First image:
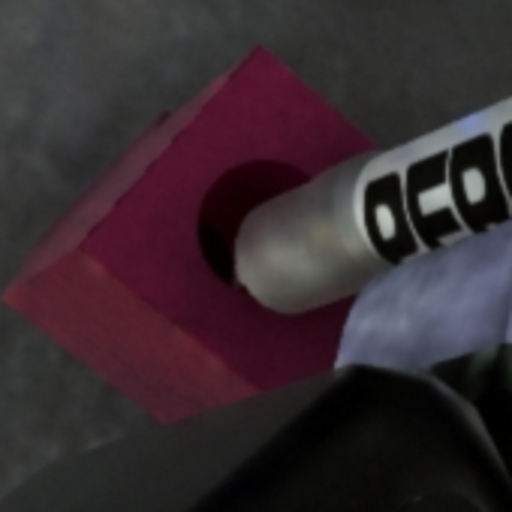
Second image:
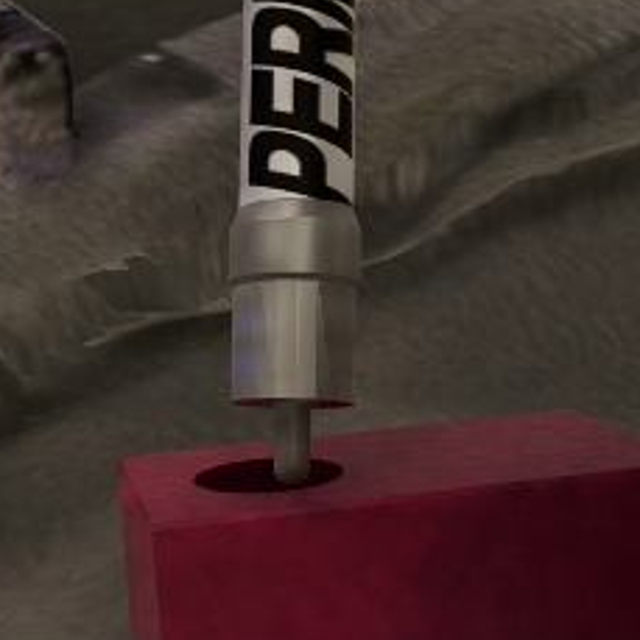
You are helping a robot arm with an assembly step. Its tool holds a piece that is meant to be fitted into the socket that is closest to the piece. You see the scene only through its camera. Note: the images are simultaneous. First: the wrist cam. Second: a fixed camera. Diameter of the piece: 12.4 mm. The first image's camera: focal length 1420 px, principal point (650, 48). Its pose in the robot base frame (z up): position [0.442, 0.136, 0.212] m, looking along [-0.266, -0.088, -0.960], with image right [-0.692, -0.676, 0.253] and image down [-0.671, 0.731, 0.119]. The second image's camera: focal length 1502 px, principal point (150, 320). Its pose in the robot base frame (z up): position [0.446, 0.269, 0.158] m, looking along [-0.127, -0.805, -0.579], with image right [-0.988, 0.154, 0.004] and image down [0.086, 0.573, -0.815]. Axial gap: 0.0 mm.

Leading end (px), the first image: (243, 273)
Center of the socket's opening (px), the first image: (267, 227)
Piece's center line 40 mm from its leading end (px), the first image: (505, 167)
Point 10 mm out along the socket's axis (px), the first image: (299, 211)
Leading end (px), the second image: (291, 485)
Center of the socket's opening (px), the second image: (268, 474)
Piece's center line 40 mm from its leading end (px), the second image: (297, 69)
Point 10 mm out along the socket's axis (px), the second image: (260, 372)
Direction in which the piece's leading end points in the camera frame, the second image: [-0.03, 0.99, -0.14]
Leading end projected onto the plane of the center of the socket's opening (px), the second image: (291, 485)
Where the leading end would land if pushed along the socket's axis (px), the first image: (243, 273)

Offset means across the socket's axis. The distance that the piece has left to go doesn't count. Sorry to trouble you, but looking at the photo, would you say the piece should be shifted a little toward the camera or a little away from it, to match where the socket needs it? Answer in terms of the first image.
away

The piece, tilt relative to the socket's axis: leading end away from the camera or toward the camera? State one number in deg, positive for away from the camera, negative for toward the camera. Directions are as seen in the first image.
-16
